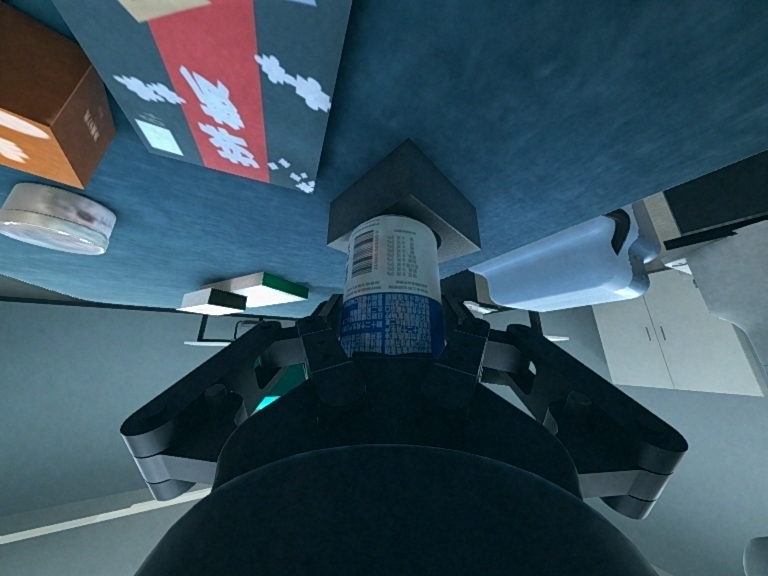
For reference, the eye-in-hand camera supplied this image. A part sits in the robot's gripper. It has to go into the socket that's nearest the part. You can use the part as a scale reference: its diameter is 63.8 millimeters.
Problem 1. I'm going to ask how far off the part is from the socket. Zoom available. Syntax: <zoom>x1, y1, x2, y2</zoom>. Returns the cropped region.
<zoom>240, 110, 560, 430</zoom>
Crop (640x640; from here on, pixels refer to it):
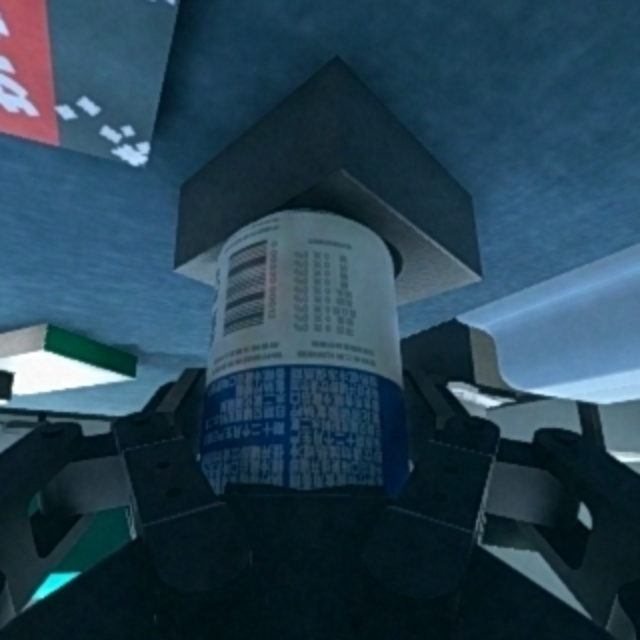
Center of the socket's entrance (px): (324, 271)
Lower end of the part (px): (304, 251)
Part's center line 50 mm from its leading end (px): (303, 377)
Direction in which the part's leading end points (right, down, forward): [0.02, -0.93, 0.38]
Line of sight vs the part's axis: 55°
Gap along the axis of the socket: 5 mm
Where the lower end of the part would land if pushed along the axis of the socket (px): (304, 239)
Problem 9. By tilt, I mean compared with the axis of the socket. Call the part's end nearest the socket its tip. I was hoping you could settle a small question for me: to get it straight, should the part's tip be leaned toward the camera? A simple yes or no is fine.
Yes
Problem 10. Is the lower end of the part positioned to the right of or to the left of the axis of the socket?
Left
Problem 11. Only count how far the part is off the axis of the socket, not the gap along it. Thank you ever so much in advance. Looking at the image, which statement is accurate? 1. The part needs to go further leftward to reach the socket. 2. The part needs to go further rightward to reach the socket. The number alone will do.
2
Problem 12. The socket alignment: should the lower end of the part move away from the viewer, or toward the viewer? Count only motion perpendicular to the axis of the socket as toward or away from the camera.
Away
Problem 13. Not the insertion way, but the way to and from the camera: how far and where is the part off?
26 mm too close to the camera
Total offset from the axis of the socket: 27 mm
